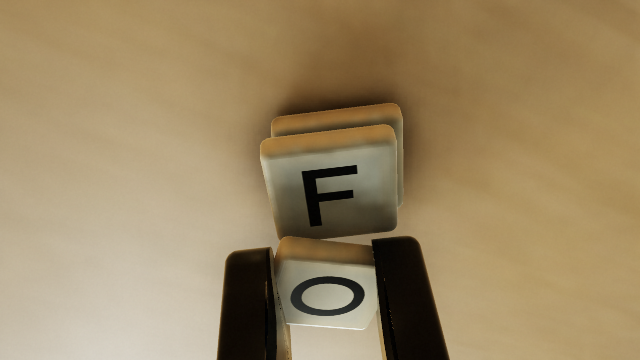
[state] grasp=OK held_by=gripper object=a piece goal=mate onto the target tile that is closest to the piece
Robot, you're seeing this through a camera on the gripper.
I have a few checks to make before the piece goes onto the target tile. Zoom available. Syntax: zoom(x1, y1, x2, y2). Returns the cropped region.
zoom(210, 0, 570, 360)
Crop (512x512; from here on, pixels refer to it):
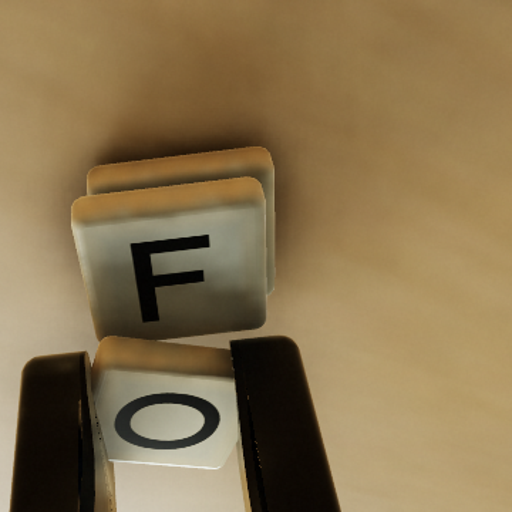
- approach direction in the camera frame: [-0.07, -0.66, 0.75]
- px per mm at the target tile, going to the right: 9.9
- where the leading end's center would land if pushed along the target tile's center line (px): (164, 385)
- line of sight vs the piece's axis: 54°

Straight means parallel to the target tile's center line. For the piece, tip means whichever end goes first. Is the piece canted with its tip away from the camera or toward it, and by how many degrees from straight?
Tip toward the camera, 3°

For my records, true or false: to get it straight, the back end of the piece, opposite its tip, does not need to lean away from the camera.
True
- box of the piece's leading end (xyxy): [69, 329, 270, 444]
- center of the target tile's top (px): (176, 280)
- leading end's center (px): (165, 392)

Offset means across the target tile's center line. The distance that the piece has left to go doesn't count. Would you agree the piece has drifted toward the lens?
No

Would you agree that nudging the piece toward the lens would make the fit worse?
No
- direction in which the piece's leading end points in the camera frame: [-0.06, -0.70, 0.72]

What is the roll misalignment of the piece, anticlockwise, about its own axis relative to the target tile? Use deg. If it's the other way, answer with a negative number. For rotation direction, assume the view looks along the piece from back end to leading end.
-20
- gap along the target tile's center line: 0.001 m
